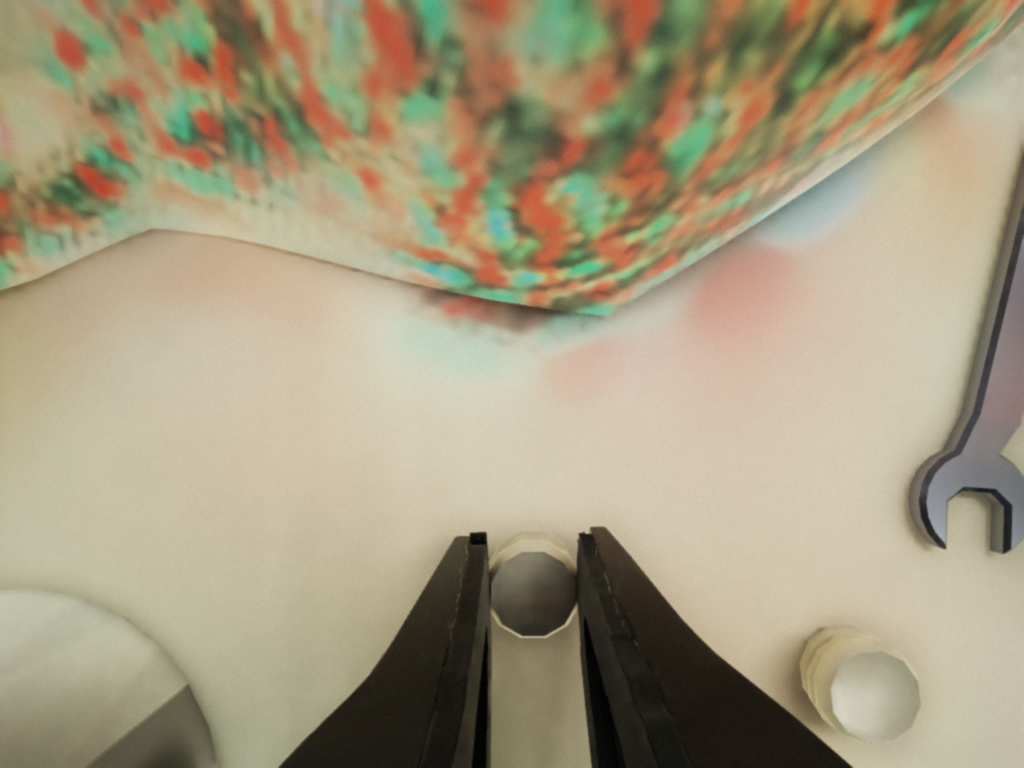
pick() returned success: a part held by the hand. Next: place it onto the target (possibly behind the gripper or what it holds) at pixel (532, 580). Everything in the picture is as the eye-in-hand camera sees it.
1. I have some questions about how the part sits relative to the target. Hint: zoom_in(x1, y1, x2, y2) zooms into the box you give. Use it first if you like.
zoom_in(450, 480, 640, 670)
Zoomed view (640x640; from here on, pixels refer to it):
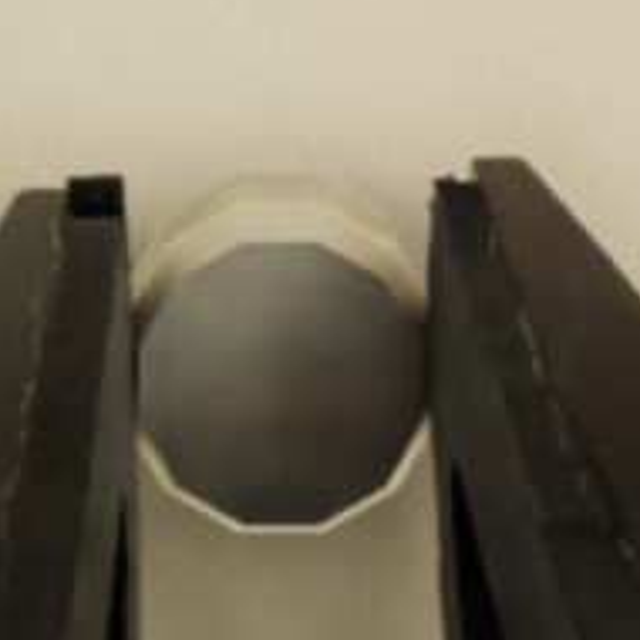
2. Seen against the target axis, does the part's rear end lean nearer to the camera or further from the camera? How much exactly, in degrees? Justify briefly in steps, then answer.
If it were straight, the part would be seen about 16° from end-on
It's seen about 19° from end-on
Its rear end leans 19 - 16 = 3° further from the camera, so its leading end points nearer to the camera
=> Further, 3°
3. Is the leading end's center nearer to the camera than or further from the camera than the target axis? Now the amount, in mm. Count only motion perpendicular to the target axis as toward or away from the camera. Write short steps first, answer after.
Leading end at (278, 351), target at (277, 338)
Gap along the axis ≈ 3.3 mm
Pushed straight on, it lands at (276, 334)
Its miss has a component of 4.5 px nearer to the camera
Scale that way ≈ 19.23 px/mm
Offset = 4.5 / 19.23 = 0.2 mm
=> Nearer, 0.2 mm
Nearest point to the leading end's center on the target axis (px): (279, 356)
